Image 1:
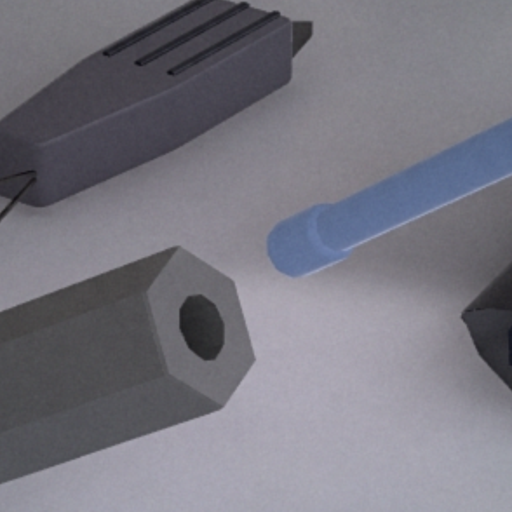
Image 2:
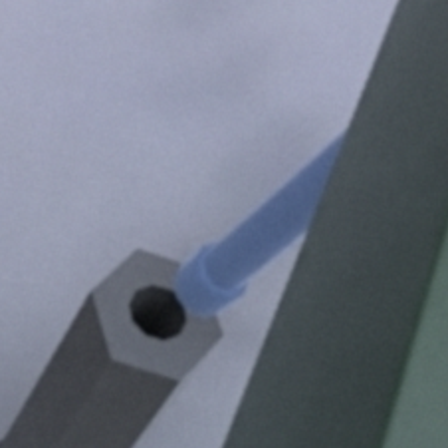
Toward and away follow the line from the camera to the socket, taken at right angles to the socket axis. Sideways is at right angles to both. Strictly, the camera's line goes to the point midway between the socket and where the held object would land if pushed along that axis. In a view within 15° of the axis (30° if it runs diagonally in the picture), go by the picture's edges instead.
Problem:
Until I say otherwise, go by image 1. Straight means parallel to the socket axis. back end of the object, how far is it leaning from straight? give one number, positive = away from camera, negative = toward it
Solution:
-8°
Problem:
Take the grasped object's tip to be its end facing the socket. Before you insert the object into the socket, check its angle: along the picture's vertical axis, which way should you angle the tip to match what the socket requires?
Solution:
Up
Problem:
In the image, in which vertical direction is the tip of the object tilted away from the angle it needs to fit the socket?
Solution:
Down
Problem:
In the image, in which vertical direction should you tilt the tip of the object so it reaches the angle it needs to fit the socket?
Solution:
Up
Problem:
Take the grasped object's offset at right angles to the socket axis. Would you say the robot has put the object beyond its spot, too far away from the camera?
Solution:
No
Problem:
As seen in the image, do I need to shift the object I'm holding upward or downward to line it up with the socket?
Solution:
downward
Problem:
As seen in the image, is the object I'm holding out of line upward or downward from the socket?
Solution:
upward
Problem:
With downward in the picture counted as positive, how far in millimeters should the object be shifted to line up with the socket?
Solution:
+4.5 mm
